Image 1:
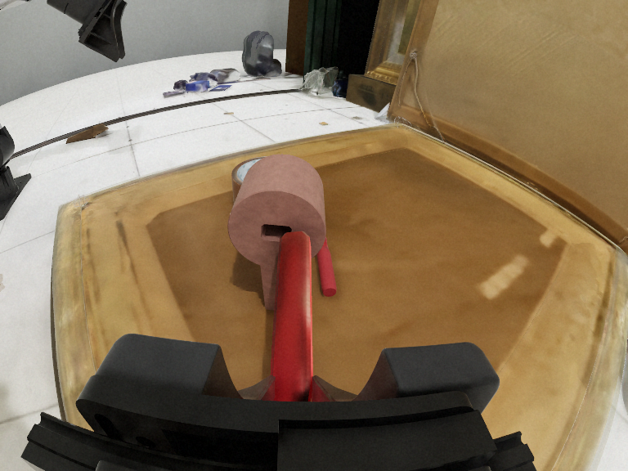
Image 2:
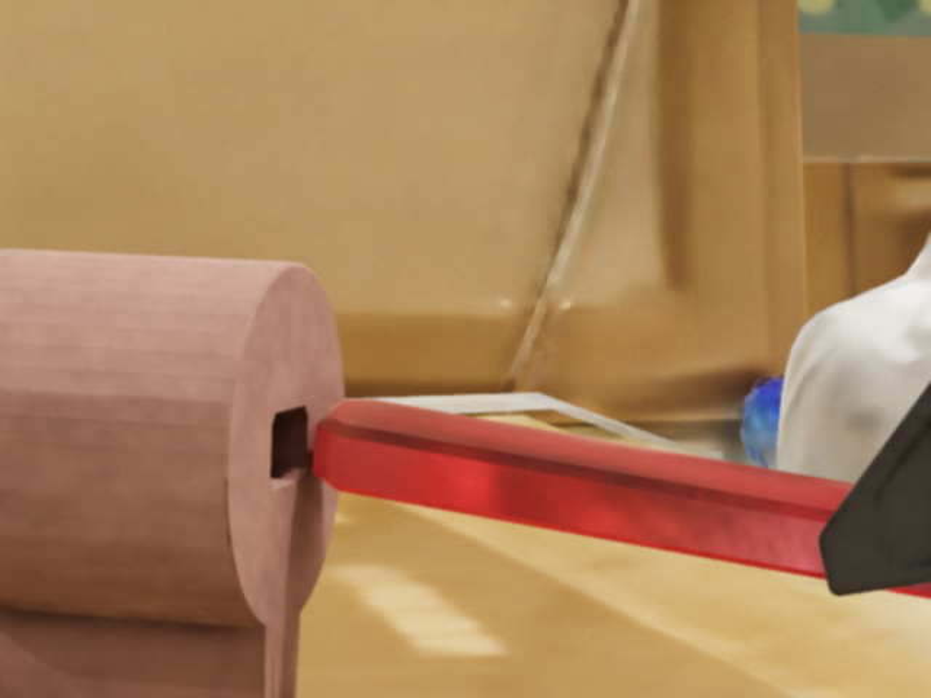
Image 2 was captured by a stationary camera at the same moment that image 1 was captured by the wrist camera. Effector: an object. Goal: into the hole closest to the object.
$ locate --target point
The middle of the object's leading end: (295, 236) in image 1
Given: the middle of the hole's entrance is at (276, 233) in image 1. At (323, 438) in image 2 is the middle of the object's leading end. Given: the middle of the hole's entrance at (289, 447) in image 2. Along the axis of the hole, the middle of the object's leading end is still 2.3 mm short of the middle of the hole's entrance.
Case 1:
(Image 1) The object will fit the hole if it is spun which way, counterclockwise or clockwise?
clockwise

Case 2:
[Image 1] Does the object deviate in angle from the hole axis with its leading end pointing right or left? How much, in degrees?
Left, 1.1°

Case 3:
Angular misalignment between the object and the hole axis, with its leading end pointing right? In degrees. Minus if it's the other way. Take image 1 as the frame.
-1.1

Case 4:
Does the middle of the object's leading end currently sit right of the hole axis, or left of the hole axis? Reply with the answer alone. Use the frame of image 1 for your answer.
Right

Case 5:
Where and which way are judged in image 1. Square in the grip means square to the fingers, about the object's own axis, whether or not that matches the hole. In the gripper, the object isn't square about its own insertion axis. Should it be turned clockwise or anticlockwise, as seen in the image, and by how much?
clockwise, 9.5°

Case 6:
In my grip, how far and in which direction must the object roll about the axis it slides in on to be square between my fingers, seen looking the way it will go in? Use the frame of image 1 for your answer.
9.5° clockwise

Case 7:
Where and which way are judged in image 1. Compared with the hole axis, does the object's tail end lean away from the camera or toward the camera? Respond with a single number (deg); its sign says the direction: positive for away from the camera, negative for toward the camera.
+6.6

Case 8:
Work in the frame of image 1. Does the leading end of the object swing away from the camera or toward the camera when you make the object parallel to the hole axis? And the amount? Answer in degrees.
Away, 6.6°
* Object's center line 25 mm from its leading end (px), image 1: (294, 263)
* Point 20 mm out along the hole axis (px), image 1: (273, 251)
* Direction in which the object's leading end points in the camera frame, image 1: [-0.01, -0.70, 0.71]
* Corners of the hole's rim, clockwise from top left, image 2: (272, 414), (308, 404), (306, 479), (270, 491)
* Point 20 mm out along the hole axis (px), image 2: (388, 453)
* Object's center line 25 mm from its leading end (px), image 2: (444, 460)
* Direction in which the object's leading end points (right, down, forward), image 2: [-0.96, -0.17, 0.24]
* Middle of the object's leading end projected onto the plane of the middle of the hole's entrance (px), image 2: (312, 438)
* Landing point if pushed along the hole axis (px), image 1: (295, 234)
